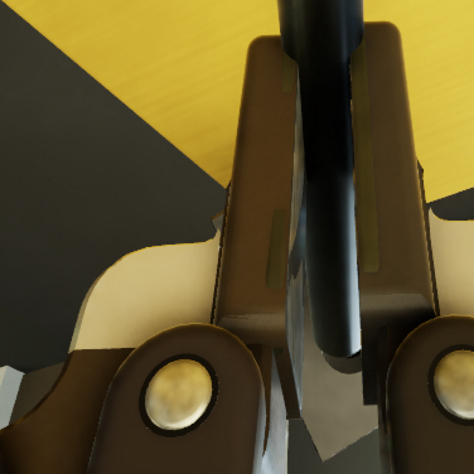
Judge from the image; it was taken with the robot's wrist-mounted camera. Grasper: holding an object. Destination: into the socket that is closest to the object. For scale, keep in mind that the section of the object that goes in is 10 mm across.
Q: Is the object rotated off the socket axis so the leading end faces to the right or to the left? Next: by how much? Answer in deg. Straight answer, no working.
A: right, 3°

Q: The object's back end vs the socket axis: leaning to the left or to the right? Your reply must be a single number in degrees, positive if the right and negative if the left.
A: -3
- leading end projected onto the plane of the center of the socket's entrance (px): (340, 331)

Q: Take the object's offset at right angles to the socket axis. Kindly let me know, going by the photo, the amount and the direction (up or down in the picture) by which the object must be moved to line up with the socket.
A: Down, 1.7 mm

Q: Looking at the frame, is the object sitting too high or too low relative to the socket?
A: Too high
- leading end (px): (340, 336)
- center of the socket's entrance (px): (349, 341)
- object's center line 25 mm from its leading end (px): (336, 256)

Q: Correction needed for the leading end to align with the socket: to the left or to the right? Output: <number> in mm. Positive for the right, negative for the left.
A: 1.8

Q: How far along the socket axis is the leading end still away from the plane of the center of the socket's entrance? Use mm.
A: Can't tell exactly from nearly end-on: roughly 2 to 18 mm. A side view would settle it.
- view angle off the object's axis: 27°

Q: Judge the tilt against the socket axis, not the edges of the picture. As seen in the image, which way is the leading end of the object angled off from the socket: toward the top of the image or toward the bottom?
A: bottom

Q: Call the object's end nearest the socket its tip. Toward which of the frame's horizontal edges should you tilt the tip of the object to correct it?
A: Toward the top edge
